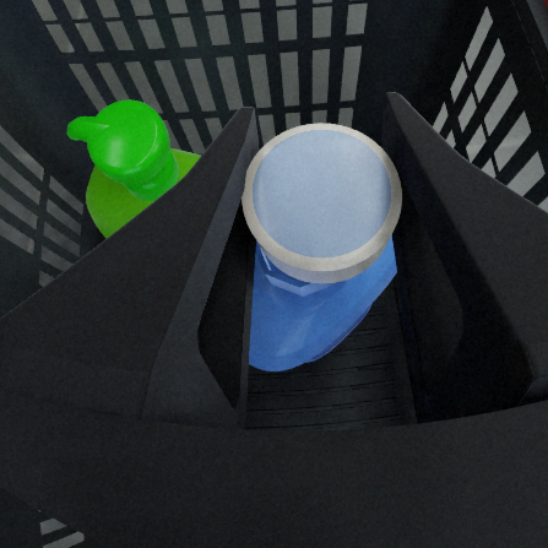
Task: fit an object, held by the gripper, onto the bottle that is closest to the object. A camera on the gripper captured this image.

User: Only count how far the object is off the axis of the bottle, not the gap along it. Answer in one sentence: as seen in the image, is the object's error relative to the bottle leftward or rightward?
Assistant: Its error is rightward.
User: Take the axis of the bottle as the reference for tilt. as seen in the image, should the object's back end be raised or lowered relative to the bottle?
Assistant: it should be raised.
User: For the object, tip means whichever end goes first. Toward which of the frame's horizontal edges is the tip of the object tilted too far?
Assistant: Toward the top edge
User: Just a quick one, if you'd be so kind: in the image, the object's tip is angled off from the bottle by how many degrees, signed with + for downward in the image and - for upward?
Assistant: -2°
